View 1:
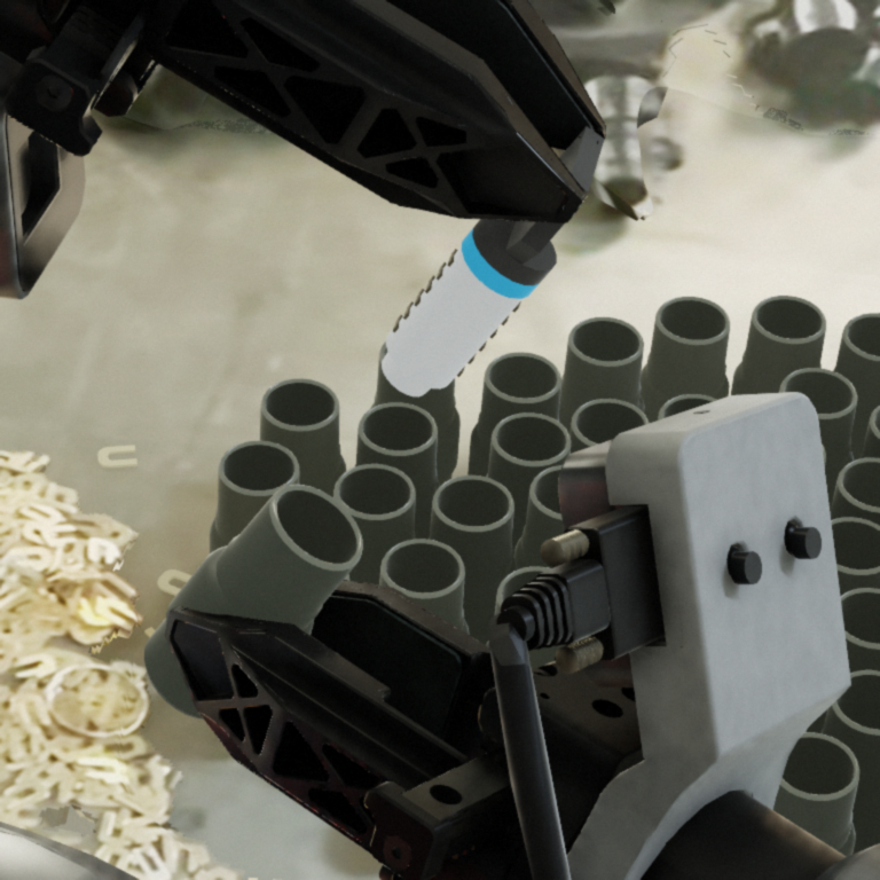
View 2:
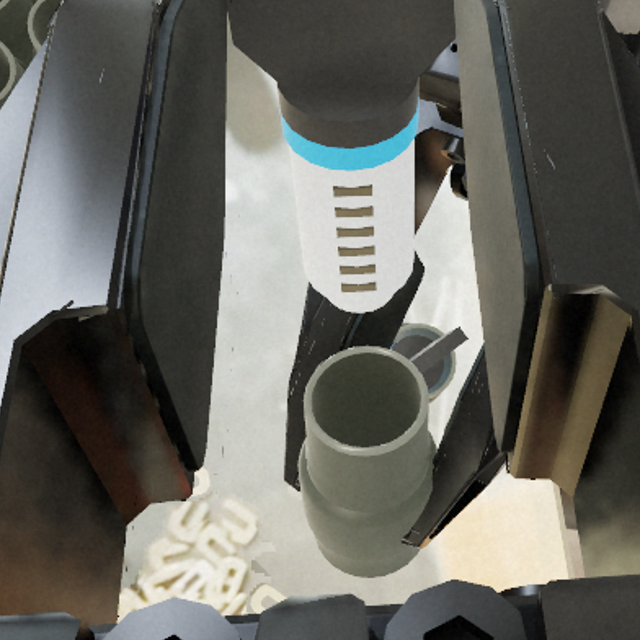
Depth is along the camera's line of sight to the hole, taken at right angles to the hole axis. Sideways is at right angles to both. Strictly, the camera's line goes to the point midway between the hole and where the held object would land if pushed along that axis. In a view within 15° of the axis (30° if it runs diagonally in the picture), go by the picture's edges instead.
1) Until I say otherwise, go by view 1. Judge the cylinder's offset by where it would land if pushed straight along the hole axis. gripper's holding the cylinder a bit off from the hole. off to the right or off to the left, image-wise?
to the left
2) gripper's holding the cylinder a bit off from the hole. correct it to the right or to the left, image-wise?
to the right
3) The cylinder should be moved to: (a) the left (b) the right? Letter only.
b
